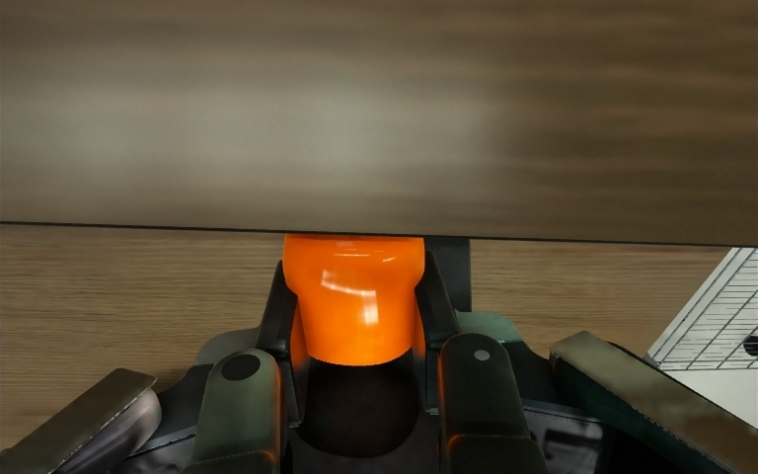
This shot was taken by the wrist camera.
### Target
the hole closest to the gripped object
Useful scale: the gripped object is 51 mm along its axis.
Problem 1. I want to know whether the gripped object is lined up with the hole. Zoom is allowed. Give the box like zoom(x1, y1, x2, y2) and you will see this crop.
zoom(150, 114, 510, 474)
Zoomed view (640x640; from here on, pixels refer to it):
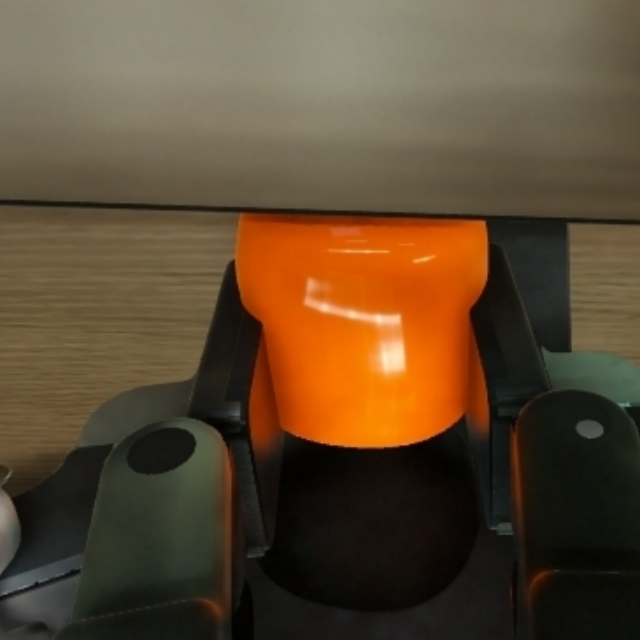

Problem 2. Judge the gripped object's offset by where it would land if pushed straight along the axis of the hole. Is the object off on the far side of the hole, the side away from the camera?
Yes

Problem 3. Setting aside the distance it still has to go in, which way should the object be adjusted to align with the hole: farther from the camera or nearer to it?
Nearer

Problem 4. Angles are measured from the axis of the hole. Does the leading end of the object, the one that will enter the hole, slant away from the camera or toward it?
toward
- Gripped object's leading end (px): (371, 377)
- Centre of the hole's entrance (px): (366, 497)
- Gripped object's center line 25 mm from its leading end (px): (358, 232)
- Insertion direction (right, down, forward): [0.03, 0.75, 0.66]
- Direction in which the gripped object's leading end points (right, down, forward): [0.05, 0.86, 0.50]
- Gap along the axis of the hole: 20.0 mm
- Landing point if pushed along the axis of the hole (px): (378, 452)
